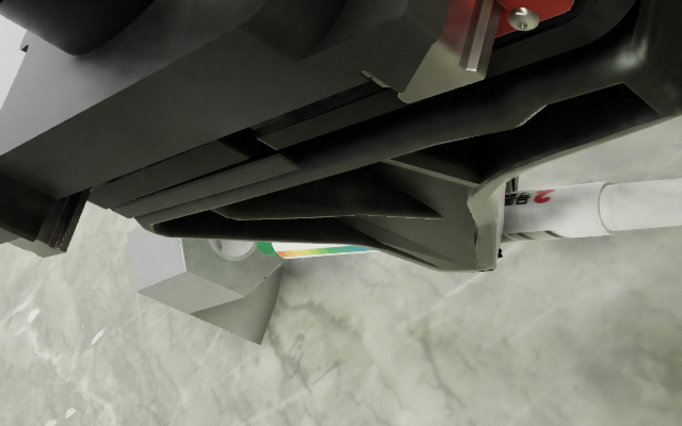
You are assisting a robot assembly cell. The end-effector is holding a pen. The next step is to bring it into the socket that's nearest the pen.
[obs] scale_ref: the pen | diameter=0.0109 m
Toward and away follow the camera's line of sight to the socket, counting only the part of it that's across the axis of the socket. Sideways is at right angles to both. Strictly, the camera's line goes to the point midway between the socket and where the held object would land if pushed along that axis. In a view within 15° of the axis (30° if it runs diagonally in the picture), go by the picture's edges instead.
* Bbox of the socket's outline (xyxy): [211, 209, 255, 256]
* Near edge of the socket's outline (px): (213, 241)
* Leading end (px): (268, 239)
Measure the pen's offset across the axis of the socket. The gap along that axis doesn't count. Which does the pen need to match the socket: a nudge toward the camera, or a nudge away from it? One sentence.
It needs a nudge toward the camera.
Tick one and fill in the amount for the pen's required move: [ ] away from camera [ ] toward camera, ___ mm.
Toward camera, 5.1 mm
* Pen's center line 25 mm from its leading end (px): (333, 233)
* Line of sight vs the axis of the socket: 26 degrees
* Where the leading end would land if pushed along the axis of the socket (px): (256, 243)
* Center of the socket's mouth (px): (233, 232)
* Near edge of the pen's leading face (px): (256, 244)
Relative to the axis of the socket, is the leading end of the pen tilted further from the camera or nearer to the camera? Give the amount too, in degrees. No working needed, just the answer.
10 degrees nearer
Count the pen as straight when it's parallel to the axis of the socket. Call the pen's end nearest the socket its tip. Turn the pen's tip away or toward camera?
away
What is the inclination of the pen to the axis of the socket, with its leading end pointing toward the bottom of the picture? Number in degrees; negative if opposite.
-11
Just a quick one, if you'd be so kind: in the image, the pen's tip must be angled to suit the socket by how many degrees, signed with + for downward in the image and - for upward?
+11°
